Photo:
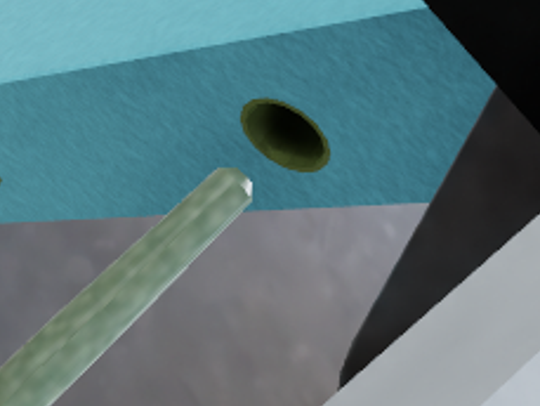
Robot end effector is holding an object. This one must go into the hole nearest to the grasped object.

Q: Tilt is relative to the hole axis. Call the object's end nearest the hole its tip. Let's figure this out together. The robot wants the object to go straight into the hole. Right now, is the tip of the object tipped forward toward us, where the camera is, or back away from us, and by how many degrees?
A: Forward toward us, 25 degrees.
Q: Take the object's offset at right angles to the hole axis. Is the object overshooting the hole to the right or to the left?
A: left
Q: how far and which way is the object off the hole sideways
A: 1 mm left
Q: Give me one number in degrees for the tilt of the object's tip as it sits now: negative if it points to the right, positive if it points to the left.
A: -8°
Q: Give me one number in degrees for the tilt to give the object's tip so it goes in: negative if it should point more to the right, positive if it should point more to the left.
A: +8°
